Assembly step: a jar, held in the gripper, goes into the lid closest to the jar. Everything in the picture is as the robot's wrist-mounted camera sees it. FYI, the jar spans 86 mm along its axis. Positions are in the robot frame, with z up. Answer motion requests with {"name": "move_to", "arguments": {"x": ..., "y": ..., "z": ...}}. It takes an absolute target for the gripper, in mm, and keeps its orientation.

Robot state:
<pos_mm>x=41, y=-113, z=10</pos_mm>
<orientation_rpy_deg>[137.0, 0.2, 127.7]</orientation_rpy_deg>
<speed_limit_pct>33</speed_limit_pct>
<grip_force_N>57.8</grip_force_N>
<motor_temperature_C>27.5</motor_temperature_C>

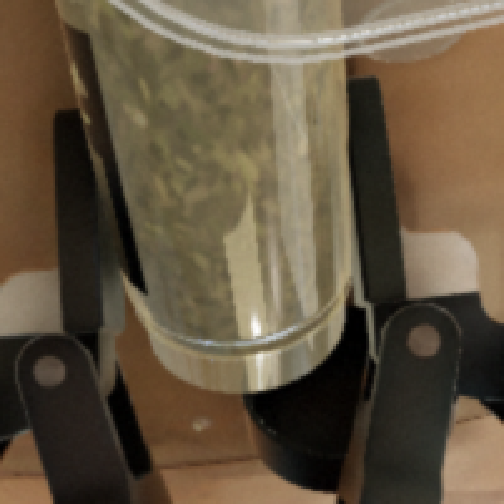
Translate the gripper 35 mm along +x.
{"name": "move_to", "arguments": {"x": 76, "y": -113, "z": 10}}
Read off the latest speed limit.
33%
